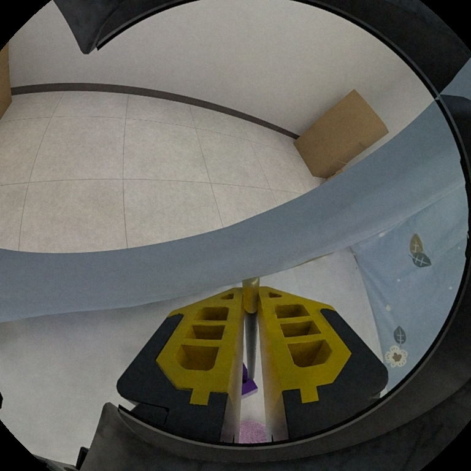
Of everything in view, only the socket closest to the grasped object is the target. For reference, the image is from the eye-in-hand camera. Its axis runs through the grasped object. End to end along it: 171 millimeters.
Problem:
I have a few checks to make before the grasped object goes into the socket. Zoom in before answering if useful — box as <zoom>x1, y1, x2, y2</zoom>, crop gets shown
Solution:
<zoom>210, 330, 310, 430</zoom>
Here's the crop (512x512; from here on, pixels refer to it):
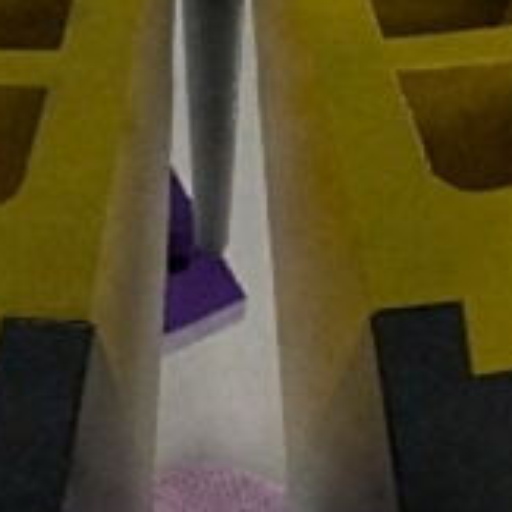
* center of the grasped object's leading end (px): (212, 242)
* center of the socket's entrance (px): (172, 252)
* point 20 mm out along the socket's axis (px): (167, 234)
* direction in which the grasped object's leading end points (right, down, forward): [0.06, 0.79, 0.61]
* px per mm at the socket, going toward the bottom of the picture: 4.3

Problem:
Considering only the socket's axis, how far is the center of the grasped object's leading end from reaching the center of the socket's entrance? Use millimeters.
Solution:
Unclear when looking along the axis: roughly 0 to 14 mm. A look from the side would help.
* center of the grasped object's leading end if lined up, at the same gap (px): (171, 249)
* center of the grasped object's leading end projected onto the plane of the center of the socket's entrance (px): (212, 245)

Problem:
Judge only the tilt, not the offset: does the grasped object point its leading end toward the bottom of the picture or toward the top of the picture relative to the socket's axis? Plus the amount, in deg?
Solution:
down, 1 degree

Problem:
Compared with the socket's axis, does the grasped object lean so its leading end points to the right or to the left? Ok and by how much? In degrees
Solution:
left, 1 degree

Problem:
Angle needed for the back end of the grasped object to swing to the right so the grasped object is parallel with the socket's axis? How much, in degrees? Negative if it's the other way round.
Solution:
-1

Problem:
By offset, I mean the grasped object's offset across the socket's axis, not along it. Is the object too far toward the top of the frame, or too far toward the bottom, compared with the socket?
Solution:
Too far toward the top

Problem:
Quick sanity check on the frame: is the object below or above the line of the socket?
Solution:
Above
